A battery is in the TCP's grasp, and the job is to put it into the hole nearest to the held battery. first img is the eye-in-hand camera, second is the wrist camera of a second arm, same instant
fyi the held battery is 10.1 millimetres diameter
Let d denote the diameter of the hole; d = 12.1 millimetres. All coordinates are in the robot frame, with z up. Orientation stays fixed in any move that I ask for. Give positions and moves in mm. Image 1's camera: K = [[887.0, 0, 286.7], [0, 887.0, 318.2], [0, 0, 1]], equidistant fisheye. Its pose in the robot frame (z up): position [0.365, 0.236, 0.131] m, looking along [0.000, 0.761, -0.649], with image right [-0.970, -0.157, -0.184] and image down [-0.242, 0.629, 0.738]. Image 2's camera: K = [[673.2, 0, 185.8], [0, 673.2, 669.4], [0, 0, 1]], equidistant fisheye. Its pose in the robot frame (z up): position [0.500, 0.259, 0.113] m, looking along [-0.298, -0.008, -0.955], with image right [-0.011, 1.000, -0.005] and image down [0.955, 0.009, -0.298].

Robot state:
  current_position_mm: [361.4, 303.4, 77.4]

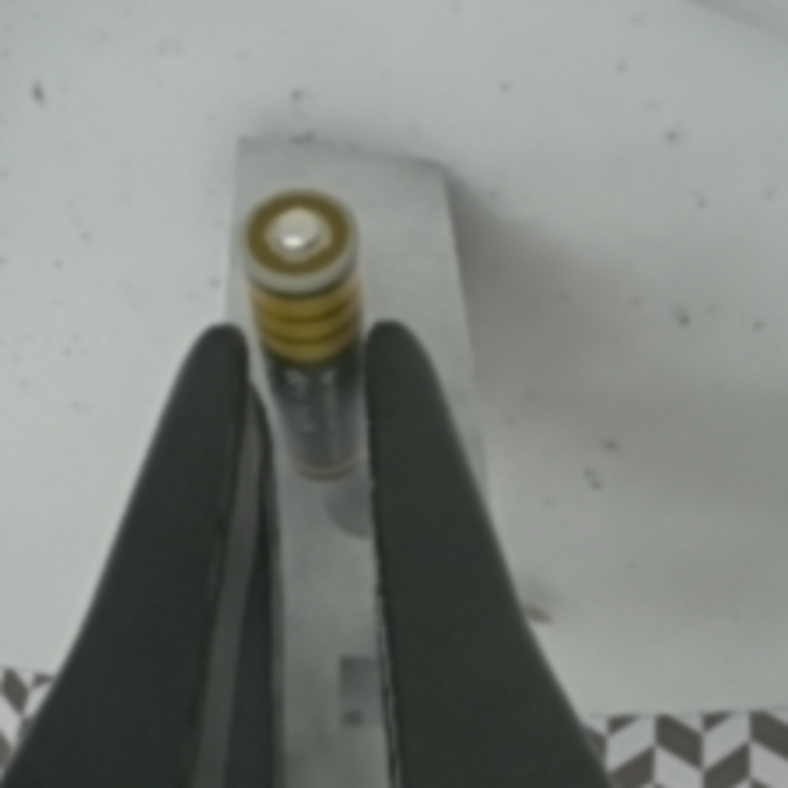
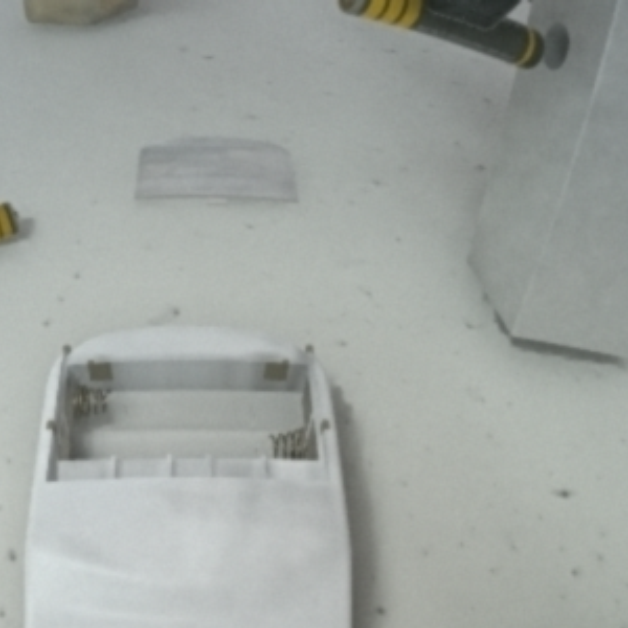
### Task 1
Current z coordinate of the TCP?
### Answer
77.4
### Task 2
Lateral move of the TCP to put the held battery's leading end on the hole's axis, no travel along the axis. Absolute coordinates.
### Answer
[354.0, 303.3, 78.1]
